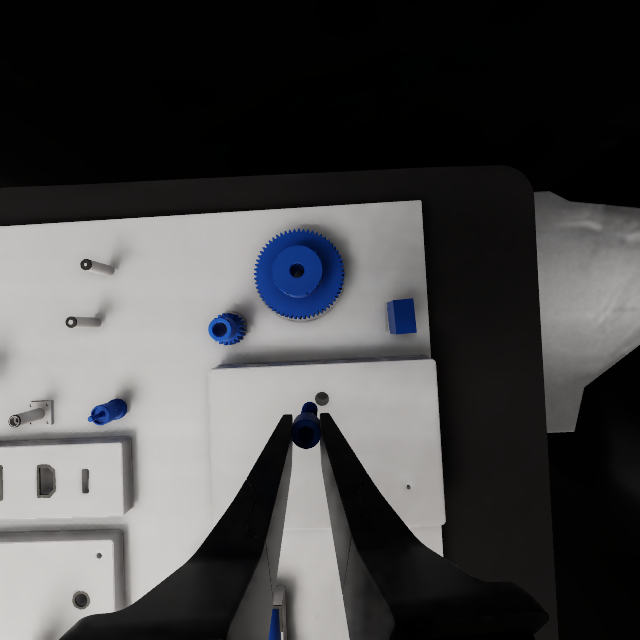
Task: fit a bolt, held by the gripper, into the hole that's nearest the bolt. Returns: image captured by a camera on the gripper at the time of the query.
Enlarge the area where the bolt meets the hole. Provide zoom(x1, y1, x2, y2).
zoom(250, 350, 350, 450)
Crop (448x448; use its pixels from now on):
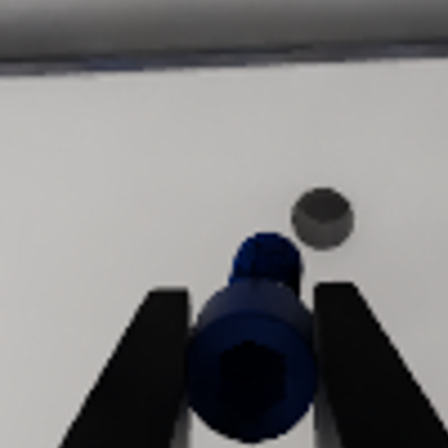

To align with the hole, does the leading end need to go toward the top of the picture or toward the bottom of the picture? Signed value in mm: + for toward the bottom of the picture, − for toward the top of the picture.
3.7

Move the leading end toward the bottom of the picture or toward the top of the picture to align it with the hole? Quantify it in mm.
3.7 mm down

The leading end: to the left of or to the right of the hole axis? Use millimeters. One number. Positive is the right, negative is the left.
-5.7

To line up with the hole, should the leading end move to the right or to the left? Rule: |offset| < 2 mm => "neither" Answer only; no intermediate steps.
Right

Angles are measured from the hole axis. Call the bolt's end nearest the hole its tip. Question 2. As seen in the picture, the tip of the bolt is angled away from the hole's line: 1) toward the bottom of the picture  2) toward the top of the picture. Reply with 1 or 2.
2

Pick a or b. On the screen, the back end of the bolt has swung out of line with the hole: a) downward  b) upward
a

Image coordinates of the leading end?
(268, 264)

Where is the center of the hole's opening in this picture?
(323, 218)

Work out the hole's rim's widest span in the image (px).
62

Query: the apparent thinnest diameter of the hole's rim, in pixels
60

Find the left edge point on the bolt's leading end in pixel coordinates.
(233, 263)

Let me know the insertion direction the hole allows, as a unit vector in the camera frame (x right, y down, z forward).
[0.03, 0.03, 1.00]

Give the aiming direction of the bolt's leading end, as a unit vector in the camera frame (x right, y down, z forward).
[0.02, -0.03, 1.00]

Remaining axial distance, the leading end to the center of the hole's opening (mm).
33.1 mm

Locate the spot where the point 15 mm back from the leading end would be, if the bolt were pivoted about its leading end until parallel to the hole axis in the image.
(258, 309)

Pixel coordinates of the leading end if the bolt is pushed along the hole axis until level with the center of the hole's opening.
(284, 192)
